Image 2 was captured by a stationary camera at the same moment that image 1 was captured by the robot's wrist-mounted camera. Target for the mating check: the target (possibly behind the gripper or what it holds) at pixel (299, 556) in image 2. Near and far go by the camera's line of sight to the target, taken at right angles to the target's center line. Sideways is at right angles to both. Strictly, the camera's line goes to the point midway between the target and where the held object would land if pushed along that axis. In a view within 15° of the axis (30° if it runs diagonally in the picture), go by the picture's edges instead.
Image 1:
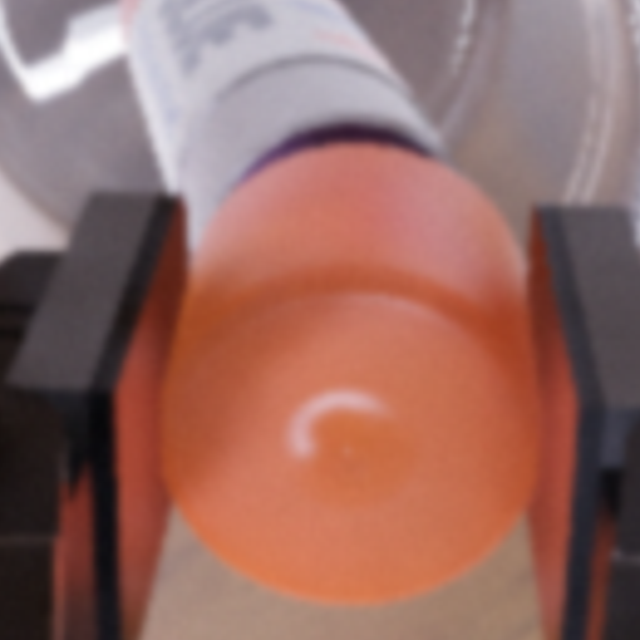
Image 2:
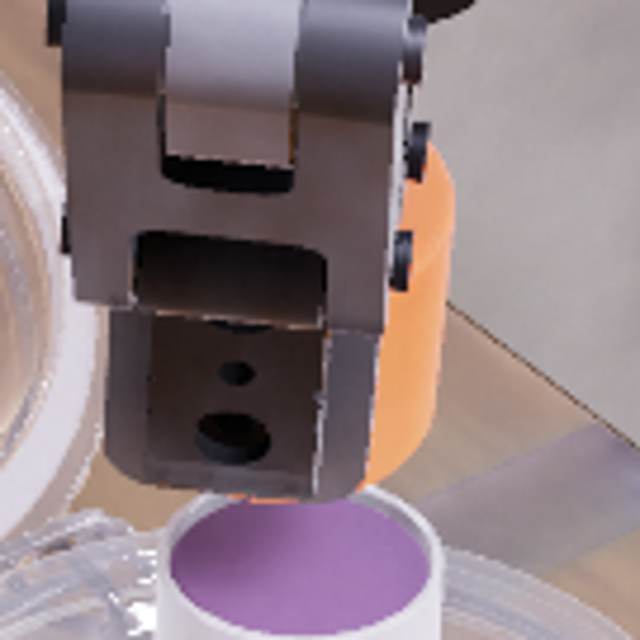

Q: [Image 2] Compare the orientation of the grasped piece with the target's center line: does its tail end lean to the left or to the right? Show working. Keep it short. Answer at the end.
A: Leading end at (276, 387)
10 mm back along its center line: (284, 307)
If it were straight, that would be at (278, 291)
The difference has a component of 5.7 px to the right
At about 11.84 px/mm, that's 5.7 / 11.84 = 0.5 mm
Its tail end leans asin(0.5 / 10) = 3° that way, so its leading end points to the left
So: right
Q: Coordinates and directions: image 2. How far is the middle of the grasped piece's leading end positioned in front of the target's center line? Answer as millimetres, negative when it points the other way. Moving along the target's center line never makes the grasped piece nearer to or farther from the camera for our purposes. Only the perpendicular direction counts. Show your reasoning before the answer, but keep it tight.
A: Image 2: leading end at (276, 387), target at (299, 556)
Image 1: leading end at (357, 303), target at (343, 248)
Let g be the gap along the axis, d the offset away from image 2's camera, and s the offset to the right in image 2
s ≈ -2.4 mm
In image 2 it looks 14.5 mm out along the axis: 0.8 g + 0.6 d = 14.5
In image 1 it looks -1.1 mm across the axis (right is positive): 0.92 d - 0.39 s = -1.1
Solving: g = 19.8 mm, d = -2.2 mm
So: 2.2
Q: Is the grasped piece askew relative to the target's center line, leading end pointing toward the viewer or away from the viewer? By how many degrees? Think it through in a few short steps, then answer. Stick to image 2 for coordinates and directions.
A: If it were straight, the grasped piece would be seen about 55° from end-on
It's seen about 43° from end-on
Its tail end leans 55 - 43 = 12° toward the viewer, so its leading end points away from the viewer
So: away, 12°
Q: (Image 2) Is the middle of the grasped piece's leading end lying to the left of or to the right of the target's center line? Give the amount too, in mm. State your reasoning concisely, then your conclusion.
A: Leading end at (276, 387), target at (299, 556)
Gap along the axis ≈ 19.7 mm
Pushed straight on, it lands at (271, 570)
Its miss has a component of 27.3 px to the left
Scale that way ≈ 11.52 px/mm
Offset = 27.3 / 11.52 = 2.4 mm
So: left, 2.4 mm
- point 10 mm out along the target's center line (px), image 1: (364, 286)
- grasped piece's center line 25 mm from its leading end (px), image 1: (349, 451)
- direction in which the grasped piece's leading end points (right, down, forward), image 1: [0.02, -0.23, 0.97]
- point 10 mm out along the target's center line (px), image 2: (301, 464)
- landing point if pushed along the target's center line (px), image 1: (317, 226)
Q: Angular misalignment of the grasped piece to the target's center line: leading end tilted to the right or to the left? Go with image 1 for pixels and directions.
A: right
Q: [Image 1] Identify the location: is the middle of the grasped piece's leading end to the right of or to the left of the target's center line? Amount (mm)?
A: left, 1.1 mm
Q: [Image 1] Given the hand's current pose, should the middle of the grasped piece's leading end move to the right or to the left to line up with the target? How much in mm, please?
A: right, 1.1 mm
